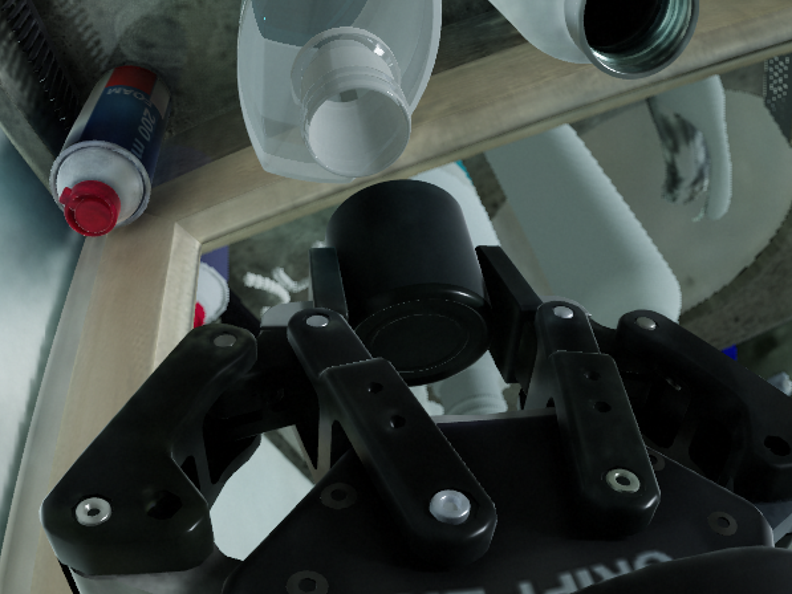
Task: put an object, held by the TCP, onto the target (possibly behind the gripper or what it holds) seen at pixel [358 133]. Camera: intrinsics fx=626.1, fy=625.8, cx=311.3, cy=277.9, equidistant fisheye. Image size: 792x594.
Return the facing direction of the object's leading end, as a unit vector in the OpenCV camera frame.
[-0.05, -0.74, 0.68]

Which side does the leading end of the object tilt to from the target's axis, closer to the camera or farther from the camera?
closer

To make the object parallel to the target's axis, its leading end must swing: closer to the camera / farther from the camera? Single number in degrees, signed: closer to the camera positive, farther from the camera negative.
-4

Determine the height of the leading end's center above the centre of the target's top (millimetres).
33 mm

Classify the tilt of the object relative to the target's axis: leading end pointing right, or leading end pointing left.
right

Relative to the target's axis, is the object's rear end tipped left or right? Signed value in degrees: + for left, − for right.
2

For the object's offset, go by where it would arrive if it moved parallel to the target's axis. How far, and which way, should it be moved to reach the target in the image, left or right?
3 mm left

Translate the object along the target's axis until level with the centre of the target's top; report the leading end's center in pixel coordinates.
(379, 172)

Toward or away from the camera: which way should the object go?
Toward the camera

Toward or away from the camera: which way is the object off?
Away from the camera

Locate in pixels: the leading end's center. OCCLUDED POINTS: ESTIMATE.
(395, 233)

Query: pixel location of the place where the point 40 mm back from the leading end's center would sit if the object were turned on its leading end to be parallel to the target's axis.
(421, 334)

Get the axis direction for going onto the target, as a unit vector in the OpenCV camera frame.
[-0.06, -0.68, 0.73]

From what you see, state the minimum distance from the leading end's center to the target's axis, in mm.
17 mm
